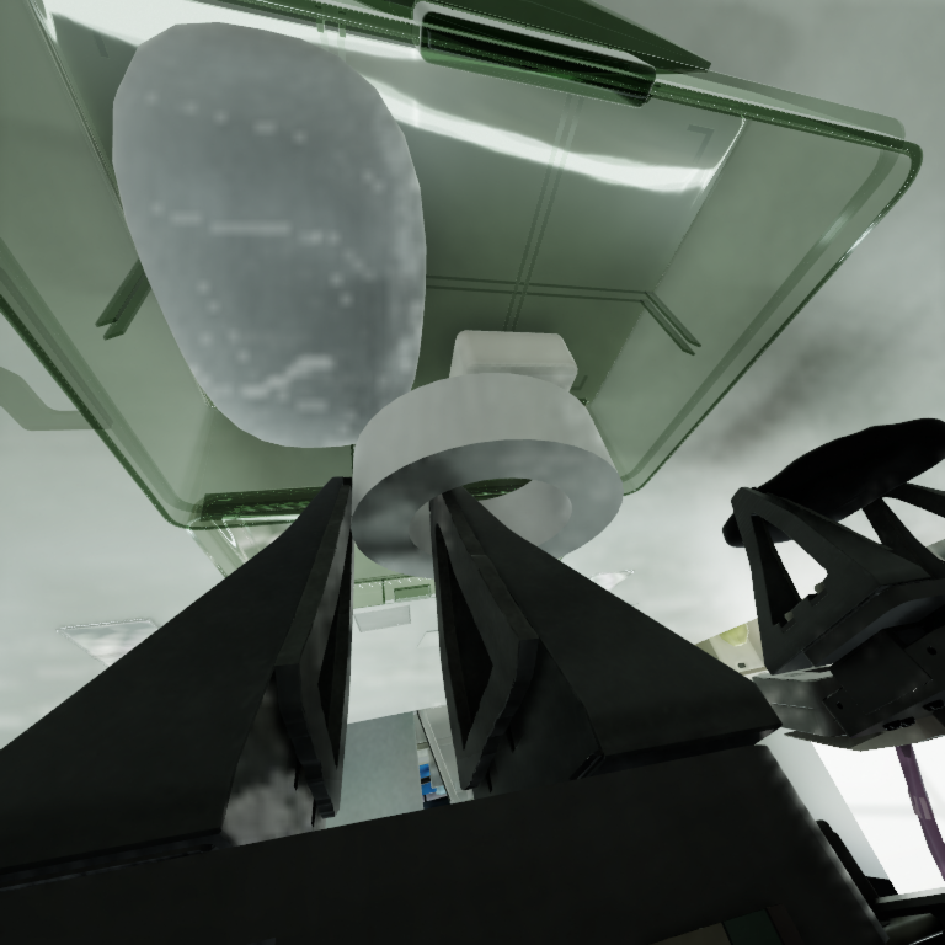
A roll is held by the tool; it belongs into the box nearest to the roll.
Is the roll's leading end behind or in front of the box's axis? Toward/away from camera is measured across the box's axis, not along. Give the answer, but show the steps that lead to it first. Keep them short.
Leading end at (478, 462), box at (468, 386)
Gap along the axis ≈ 5.2 mm
Pushed straight in, it lands at (474, 448)
Its miss has a component of 60.7 px away from the viewer
Scale that way ≈ 2.51 px/mm
Offset = 60.7 / 2.51 = 24.2 mm
Answer: Behind
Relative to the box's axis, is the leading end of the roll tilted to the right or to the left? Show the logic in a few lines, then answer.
Leading end at (478, 462)
10 mm back along its center line: (484, 490)
If it were straight, that would be at (486, 491)
The difference has a component of 1.3 px to the left
At about 3.72 px/mm, that's 1.3 / 3.72 = 0.3 mm
Its rear end leans asin(0.3 / 10) = 2° that way, so its leading end points to the right
Answer: Right
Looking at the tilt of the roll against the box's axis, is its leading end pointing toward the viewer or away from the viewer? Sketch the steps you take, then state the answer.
Leading end at (478, 462)
10 mm back along its center line: (484, 490)
If it were straight, that would be at (486, 491)
The difference has a component of 1.3 px toward the viewer
At about 1.95 px/mm, that's 1.3 / 1.95 = 0.7 mm
Its rear end leans asin(0.7 / 10) = 4° that way, so its leading end points away from the viewer
Answer: Away
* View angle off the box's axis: 44 degrees
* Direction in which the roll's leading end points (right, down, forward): [-0.15, -0.77, 0.62]
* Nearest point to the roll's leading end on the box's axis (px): (472, 401)
